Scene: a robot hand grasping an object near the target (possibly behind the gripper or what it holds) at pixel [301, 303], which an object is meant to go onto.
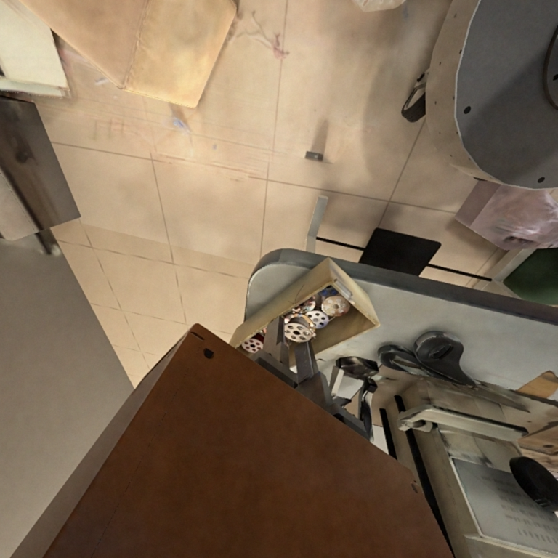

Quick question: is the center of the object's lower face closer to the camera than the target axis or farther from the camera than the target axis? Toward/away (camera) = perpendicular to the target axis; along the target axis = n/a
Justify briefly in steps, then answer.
Leading end at (299, 322), target at (301, 303)
Gap along the axis ≈ 23.4 mm
Pushed straight on, it lands at (300, 304)
Its miss has a component of 1.5 px farther from the camera
Scale that way ≈ 0.76 px/mm
Offset = 1.5 / 0.76 = 2.0 mm
Answer: farther
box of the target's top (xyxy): [288, 292, 315, 313]
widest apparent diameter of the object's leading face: 30 px
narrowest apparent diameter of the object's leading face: 18 px
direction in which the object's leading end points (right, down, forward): [0.27, -0.64, 0.72]
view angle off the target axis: 42 deg
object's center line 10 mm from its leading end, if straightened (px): (298, 331)
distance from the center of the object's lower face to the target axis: 2.0 mm
